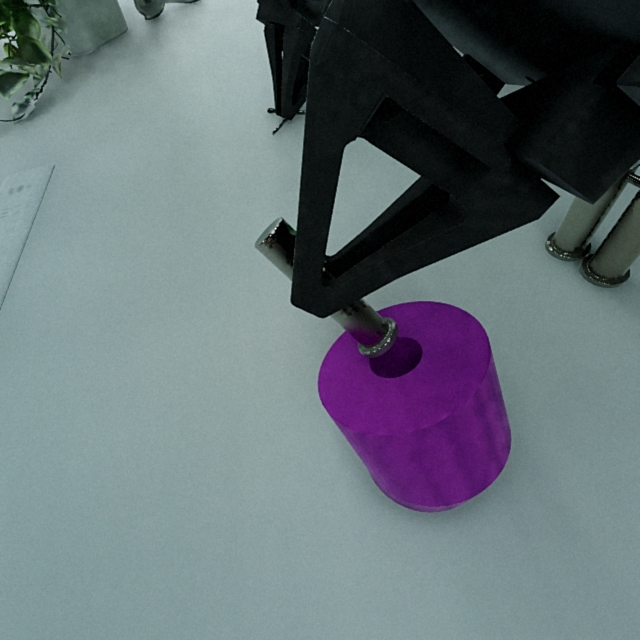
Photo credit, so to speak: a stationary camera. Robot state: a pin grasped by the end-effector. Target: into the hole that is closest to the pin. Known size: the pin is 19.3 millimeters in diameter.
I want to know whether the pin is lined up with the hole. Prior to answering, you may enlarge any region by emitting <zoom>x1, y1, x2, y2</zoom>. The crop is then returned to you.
<zoom>210, 110, 470, 370</zoom>
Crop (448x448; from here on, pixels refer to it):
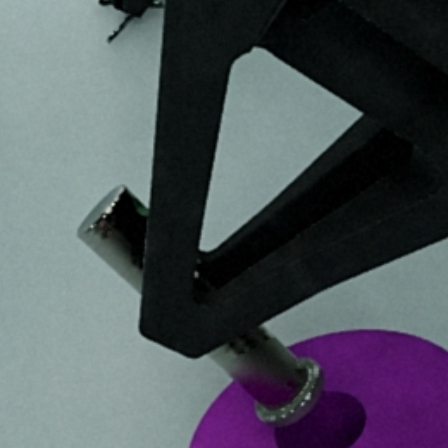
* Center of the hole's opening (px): (318, 424)
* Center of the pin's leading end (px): (293, 395)
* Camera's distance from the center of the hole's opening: 14.7 cm
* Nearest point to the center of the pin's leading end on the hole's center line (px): (312, 411)
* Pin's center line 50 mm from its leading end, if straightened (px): (210, 222)

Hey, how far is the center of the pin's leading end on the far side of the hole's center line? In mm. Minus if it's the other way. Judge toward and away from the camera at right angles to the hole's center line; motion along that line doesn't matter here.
8

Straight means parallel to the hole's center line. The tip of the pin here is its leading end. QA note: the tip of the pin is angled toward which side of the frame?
Right

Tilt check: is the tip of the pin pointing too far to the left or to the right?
right

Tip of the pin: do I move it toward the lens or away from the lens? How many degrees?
Away from the lens, 4°

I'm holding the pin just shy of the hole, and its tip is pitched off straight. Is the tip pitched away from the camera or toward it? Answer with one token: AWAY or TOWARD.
TOWARD
